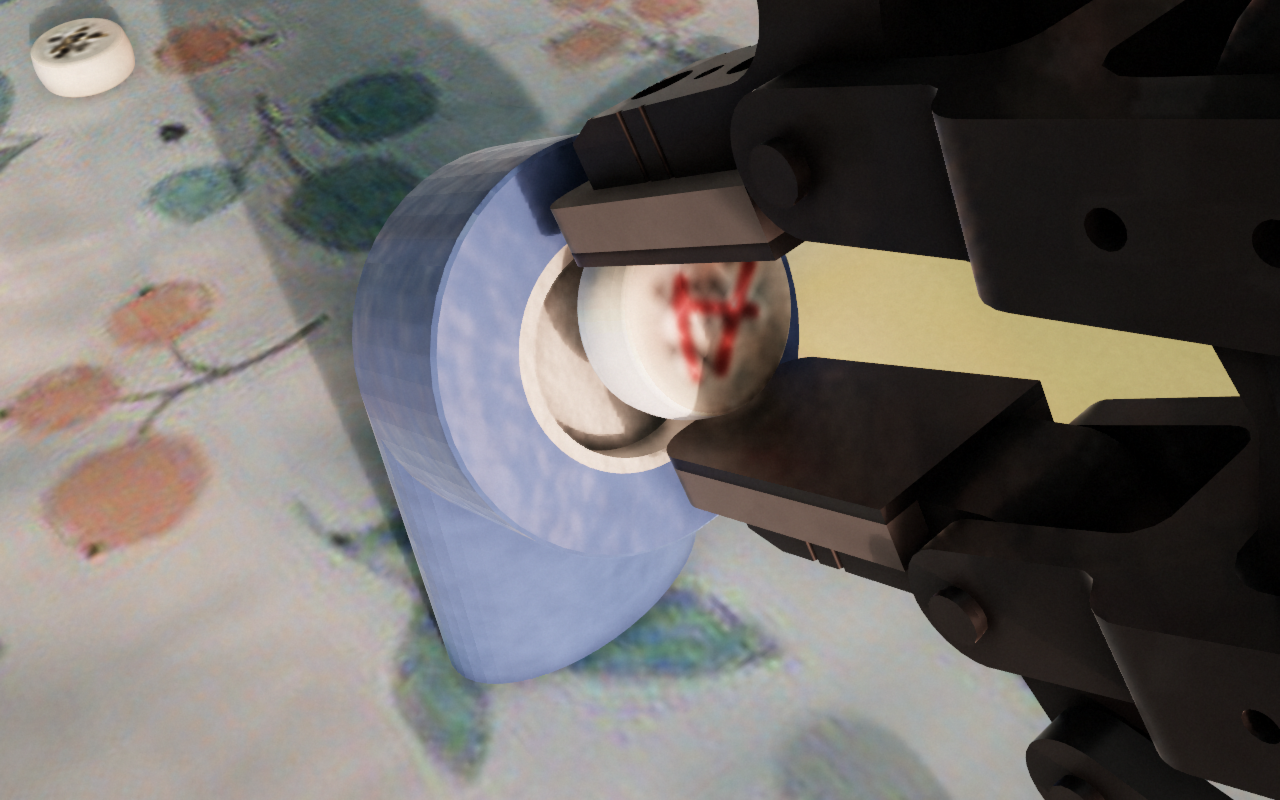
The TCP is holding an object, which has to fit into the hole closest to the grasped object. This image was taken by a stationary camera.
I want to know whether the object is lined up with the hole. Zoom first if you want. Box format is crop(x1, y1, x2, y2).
crop(340, 40, 840, 540)
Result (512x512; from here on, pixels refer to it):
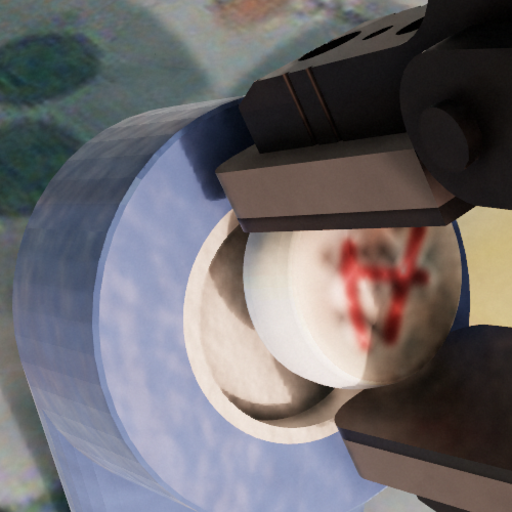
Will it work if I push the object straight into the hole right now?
No. Swing the object's back end 4° down in the image and 5° closer to the camera, pivoting on its leading end. Shift the object 4.7 mm down in the image and 0.8 mm closer to the camera. Then guide it straight in.
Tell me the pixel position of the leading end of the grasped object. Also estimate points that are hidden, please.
x=326, y=276
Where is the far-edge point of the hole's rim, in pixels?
x=393, y=324
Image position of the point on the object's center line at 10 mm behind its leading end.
x=384, y=274
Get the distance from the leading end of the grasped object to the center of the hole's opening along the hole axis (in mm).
3.2
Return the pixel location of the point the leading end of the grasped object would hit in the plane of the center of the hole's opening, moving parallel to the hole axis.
x=311, y=274
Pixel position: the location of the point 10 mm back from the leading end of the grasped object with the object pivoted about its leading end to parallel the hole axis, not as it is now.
x=377, y=280
